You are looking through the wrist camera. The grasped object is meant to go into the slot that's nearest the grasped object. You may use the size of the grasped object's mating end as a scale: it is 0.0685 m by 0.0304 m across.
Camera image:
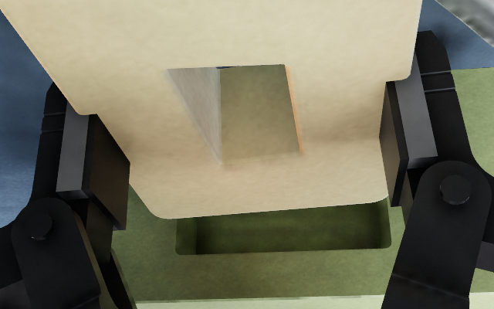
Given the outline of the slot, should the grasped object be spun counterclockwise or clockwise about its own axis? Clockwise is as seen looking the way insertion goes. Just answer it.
clockwise

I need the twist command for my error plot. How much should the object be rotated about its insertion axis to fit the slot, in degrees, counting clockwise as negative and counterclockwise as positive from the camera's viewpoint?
-3°

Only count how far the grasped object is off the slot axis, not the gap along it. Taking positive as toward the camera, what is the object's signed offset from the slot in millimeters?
-3.2 mm

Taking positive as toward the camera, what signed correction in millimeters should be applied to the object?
+3.2 mm

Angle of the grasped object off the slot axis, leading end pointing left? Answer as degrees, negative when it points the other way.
+1

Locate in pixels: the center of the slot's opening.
(280, 206)

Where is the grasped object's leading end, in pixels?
(267, 165)

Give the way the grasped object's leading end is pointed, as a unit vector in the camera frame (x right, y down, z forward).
[0.11, 0.46, 0.88]

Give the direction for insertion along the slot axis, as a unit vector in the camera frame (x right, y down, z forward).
[0.12, 0.46, 0.88]

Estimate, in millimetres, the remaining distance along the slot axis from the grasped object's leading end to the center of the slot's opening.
24.6 mm

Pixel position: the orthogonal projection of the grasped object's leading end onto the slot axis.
(274, 174)

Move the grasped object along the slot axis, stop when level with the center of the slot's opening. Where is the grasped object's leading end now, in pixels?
(273, 198)

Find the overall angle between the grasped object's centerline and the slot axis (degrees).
1°
